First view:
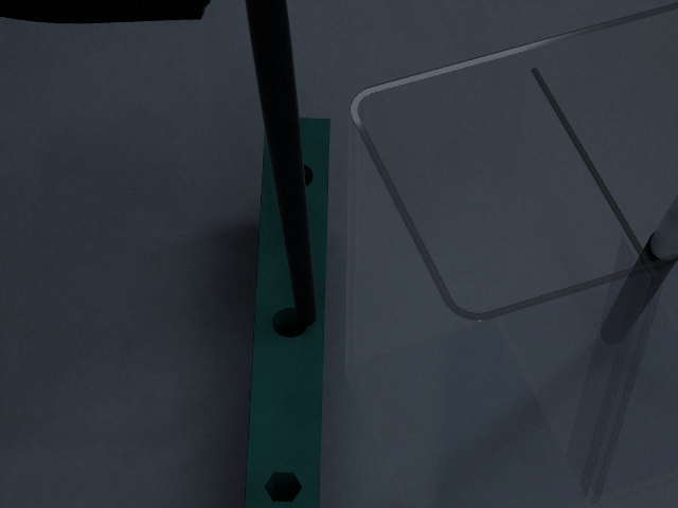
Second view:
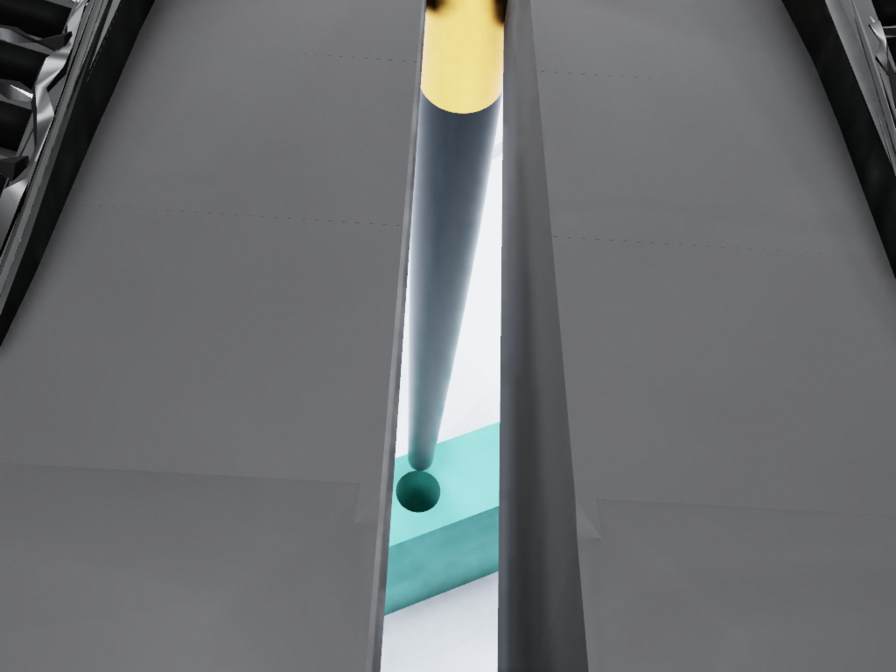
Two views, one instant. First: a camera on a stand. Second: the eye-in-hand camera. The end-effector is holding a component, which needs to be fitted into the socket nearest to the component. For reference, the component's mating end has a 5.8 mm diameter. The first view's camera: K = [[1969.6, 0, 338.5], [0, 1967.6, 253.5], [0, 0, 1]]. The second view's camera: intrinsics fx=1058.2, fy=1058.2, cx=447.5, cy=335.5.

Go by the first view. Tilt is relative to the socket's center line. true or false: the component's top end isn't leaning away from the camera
false
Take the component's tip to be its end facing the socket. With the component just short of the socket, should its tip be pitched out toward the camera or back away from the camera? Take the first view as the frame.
Back away from the camera
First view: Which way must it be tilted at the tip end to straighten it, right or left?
left
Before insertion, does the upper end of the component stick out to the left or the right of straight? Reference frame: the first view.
left
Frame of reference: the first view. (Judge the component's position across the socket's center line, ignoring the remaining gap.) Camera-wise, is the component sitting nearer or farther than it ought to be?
nearer
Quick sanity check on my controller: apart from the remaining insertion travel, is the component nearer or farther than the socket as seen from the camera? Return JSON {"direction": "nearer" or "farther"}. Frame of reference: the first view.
{"direction": "nearer"}
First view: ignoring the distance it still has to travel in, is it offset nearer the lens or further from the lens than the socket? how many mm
nearer the lens, 1.9 mm
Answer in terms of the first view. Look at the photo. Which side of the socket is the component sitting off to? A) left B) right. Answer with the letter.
B
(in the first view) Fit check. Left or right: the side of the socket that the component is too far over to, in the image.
Right
